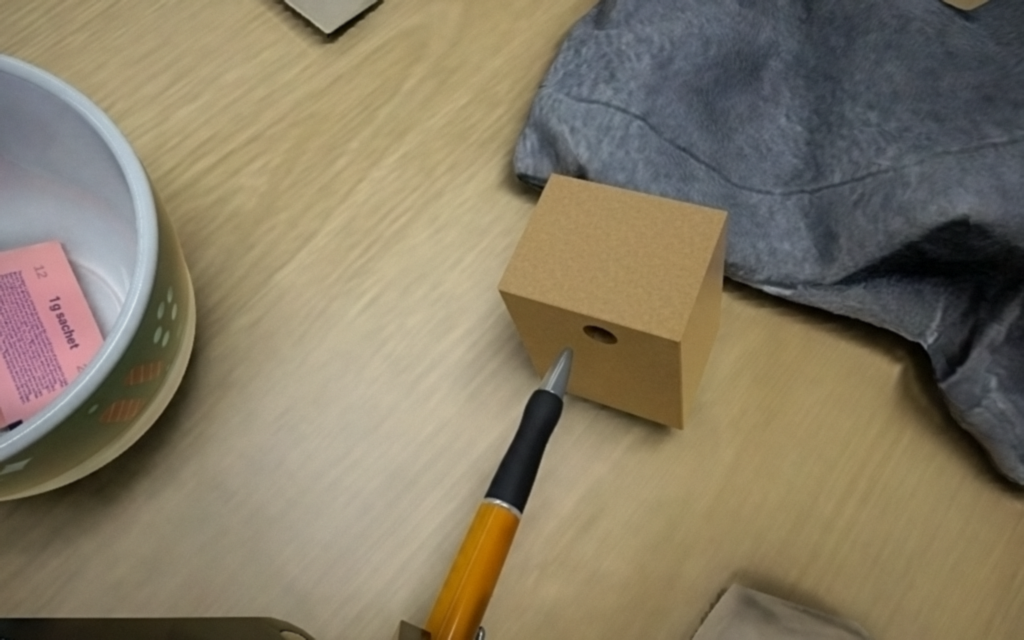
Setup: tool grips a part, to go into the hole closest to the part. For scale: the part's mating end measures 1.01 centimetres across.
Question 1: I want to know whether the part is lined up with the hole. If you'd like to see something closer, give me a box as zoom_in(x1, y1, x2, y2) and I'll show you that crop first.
zoom_in(430, 290, 670, 530)
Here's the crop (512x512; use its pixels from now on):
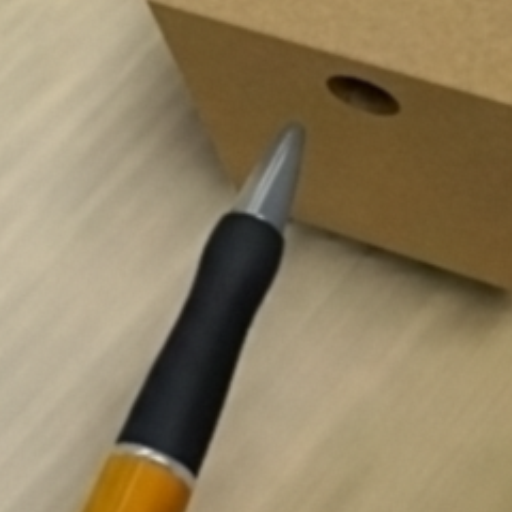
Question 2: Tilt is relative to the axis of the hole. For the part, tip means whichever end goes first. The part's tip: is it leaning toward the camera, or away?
away
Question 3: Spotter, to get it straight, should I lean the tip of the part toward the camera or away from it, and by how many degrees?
Toward the camera, 11°
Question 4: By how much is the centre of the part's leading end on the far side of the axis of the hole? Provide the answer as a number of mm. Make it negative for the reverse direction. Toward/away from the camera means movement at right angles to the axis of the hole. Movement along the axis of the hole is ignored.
-2
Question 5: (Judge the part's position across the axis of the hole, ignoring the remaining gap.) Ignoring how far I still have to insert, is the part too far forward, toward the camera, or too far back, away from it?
It's too far forward.
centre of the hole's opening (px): (362, 95)
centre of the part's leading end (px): (297, 126)
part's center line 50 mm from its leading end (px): (160, 450)
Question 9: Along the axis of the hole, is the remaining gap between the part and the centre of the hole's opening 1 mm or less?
no
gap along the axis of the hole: 9 mm
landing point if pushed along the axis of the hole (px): (320, 72)
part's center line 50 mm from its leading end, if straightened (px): (152, 466)
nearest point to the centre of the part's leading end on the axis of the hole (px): (340, 149)
